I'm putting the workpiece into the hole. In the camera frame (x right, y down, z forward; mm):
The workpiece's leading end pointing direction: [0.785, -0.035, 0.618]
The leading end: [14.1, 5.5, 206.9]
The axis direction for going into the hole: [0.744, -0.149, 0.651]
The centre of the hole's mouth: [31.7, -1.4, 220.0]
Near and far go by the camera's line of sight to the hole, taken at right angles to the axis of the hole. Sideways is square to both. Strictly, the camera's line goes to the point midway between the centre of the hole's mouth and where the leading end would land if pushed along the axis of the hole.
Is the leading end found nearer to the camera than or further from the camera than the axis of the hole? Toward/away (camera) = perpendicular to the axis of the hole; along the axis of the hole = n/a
Further
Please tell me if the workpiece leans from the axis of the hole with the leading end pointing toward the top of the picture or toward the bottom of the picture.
Down
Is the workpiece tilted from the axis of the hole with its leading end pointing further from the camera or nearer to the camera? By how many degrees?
Nearer, 2°
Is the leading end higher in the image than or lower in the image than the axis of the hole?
Lower
